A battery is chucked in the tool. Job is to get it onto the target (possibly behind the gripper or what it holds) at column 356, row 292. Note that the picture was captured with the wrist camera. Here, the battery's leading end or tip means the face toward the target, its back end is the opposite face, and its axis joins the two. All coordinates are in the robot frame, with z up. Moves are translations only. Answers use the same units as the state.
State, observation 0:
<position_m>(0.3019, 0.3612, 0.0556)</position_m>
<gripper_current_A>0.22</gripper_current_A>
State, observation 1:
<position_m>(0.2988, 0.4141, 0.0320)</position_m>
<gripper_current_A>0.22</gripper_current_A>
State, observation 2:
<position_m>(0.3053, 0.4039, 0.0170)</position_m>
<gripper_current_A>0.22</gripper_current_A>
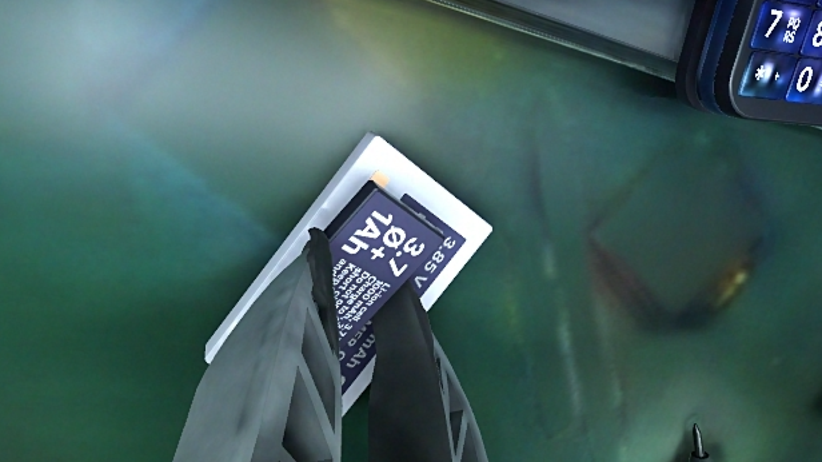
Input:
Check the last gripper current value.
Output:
0.22 A
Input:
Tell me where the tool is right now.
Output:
(0.3053, 0.4039, 0.0170)
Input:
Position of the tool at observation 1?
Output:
(0.2988, 0.4141, 0.0320)
